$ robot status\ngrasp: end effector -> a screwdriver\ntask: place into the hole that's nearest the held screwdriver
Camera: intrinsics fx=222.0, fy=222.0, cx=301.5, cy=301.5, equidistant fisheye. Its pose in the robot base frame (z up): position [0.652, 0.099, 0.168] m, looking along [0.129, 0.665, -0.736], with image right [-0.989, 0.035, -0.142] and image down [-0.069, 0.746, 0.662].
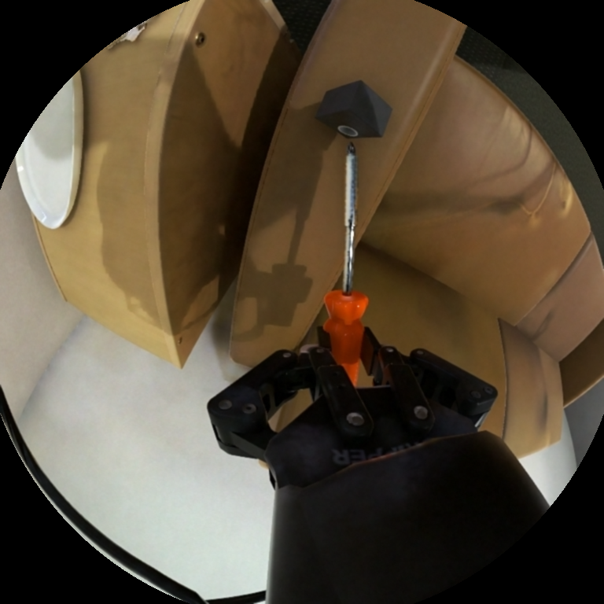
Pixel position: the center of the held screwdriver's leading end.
(350, 141)
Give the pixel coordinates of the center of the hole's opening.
(347, 131)
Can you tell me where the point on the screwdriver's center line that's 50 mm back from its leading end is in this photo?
(350, 214)
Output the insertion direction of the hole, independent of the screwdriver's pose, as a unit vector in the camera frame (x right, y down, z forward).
[0.33, -0.87, -0.37]
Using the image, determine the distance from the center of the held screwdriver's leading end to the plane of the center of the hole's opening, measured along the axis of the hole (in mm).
4 mm
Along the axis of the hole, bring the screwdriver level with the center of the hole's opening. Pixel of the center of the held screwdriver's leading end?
(352, 136)
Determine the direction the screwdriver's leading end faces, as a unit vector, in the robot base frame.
[0.01, -0.92, -0.38]
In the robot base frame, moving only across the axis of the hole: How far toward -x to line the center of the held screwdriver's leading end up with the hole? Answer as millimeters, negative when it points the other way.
-4
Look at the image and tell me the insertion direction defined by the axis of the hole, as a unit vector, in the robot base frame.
[-0.32, -0.88, -0.35]
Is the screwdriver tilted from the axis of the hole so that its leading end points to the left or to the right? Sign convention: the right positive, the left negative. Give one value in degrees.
-19
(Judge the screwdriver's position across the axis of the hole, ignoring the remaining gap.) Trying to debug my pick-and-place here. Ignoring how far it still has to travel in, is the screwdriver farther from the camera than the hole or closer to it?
Farther
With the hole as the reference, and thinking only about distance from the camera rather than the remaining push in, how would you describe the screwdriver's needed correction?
Closer to the camera
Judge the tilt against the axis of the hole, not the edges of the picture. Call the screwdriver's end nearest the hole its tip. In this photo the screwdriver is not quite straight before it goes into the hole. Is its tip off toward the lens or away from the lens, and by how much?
Away from the lens, 2°
